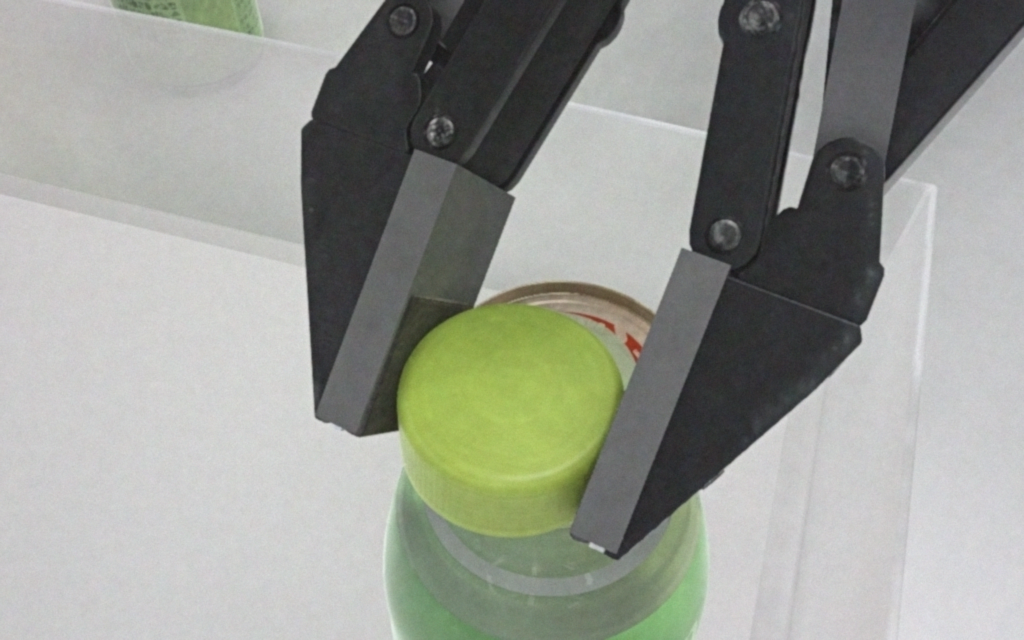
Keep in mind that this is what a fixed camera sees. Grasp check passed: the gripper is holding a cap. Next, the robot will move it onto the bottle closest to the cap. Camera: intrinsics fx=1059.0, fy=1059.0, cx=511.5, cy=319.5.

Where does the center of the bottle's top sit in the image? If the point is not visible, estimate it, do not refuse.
(552, 378)

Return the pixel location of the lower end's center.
(510, 437)

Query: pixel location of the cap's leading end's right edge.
(620, 441)

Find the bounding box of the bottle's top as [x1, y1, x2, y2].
[466, 311, 639, 453]

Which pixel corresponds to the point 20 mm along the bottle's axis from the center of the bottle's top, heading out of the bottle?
(555, 291)

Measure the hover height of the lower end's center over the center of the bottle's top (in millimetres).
4.6

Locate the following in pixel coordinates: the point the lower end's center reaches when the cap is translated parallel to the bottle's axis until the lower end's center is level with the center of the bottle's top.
(510, 455)

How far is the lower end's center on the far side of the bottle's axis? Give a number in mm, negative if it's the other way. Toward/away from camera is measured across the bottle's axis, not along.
-13.3

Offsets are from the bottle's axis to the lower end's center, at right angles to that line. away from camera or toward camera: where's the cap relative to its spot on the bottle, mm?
toward camera, 13.3 mm

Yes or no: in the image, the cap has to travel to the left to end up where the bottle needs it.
No

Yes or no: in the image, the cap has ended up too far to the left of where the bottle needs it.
Yes
